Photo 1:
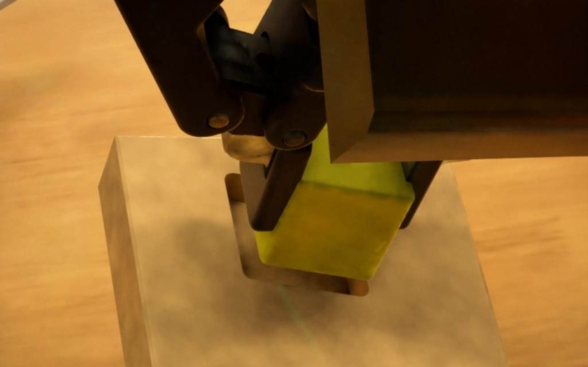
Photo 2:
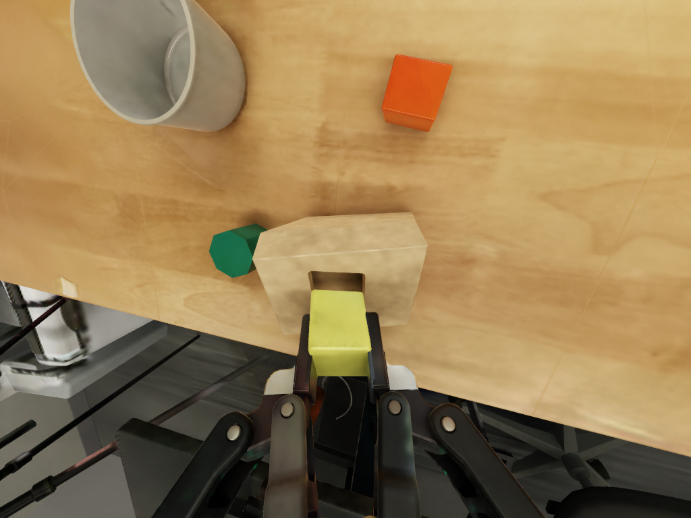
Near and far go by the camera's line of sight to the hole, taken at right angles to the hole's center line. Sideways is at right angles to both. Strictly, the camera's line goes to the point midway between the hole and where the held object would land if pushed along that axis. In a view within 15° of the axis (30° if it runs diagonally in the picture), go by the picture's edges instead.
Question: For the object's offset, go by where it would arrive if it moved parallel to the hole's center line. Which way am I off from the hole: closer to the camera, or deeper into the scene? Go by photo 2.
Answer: Deeper into the scene.
